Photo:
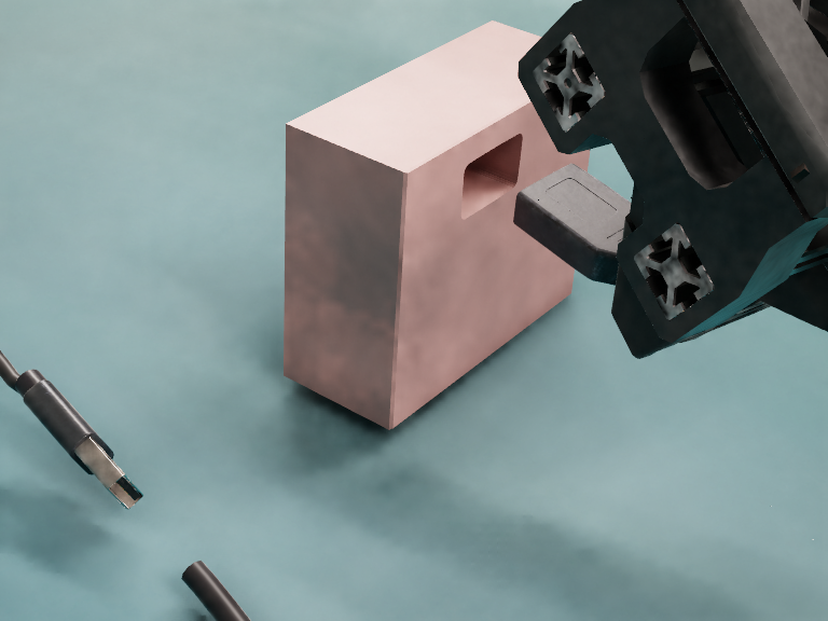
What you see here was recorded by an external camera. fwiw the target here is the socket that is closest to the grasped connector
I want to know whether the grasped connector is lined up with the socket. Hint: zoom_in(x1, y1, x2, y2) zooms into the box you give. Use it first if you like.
zoom_in(420, 50, 730, 360)
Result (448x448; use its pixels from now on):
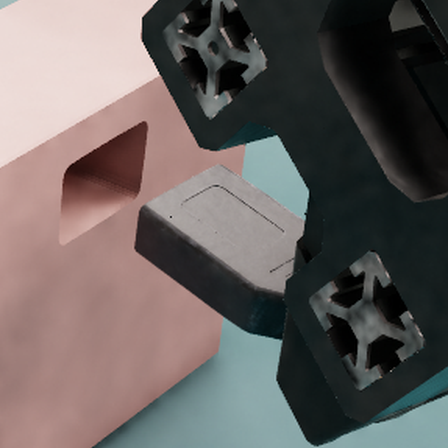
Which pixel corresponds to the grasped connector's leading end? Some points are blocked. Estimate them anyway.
[176, 205]
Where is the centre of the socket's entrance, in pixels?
[103, 182]
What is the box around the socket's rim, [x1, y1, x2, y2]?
[57, 116, 149, 249]
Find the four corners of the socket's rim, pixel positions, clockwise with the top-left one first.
[63, 167], [149, 116], [140, 196], [57, 249]
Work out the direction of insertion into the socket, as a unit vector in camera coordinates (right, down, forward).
[-0.80, -0.37, 0.48]
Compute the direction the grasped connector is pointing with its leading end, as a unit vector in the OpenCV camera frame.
[-0.66, -0.55, 0.51]
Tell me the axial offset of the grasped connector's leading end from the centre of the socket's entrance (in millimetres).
14.2
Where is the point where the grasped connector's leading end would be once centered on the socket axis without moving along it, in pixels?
[182, 213]
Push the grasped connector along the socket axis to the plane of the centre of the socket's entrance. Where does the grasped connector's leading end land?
[96, 174]
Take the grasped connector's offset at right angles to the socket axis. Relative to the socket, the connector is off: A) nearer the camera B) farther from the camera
A
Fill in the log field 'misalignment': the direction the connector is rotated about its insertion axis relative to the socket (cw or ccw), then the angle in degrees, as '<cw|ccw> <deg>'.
ccw 7
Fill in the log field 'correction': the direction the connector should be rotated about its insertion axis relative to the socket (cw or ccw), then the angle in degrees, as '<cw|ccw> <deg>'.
cw 7
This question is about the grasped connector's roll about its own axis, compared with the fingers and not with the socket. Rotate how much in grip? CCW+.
-11°
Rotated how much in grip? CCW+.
+11°
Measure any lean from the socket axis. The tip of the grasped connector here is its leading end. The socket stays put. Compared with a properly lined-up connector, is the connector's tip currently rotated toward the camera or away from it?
The tip is rotated 4° away from the camera.
